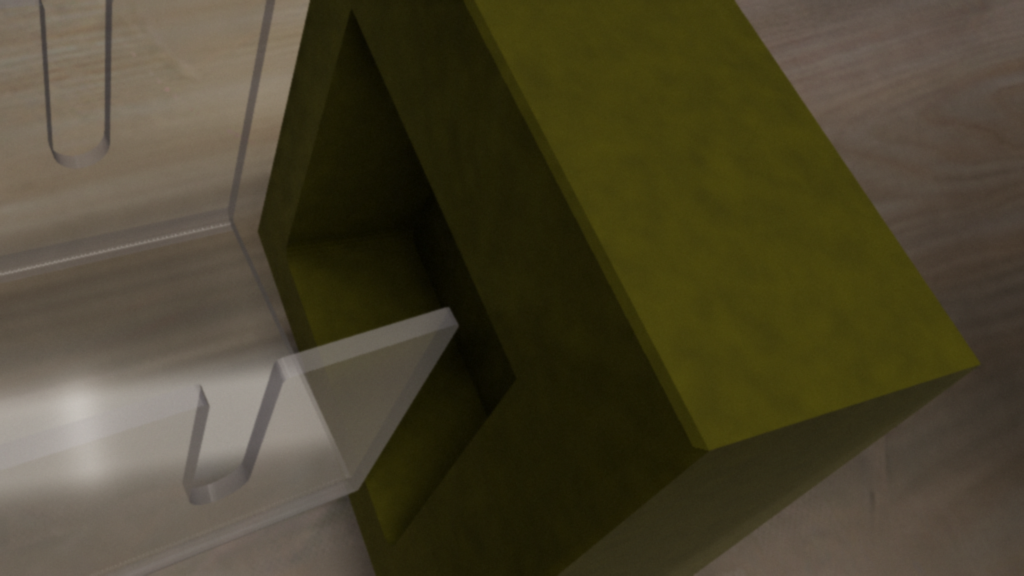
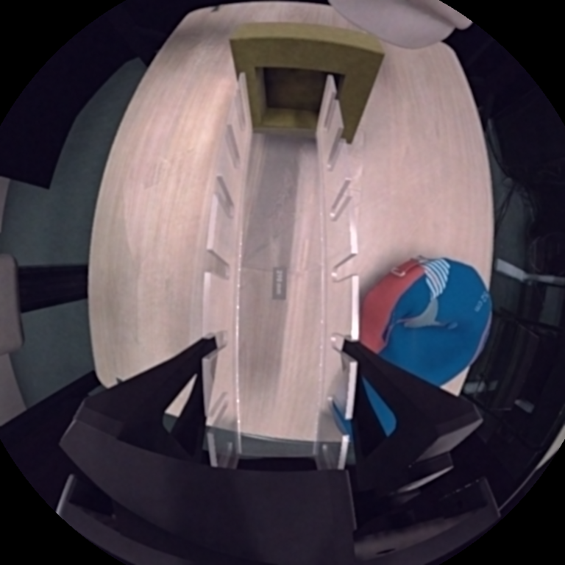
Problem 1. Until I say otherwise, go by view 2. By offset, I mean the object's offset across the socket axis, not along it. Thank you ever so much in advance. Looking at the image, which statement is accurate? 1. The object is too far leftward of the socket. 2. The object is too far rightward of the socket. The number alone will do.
1
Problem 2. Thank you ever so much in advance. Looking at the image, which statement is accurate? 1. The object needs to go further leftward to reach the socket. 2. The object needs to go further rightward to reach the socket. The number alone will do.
2
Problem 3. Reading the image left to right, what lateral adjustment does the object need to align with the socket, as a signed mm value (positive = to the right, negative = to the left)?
+10 mm
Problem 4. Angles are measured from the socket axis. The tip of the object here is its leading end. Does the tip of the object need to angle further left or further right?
Further right
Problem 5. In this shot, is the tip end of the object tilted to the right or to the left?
It's tilted to the left.
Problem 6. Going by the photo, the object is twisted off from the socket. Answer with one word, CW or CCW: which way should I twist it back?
CCW
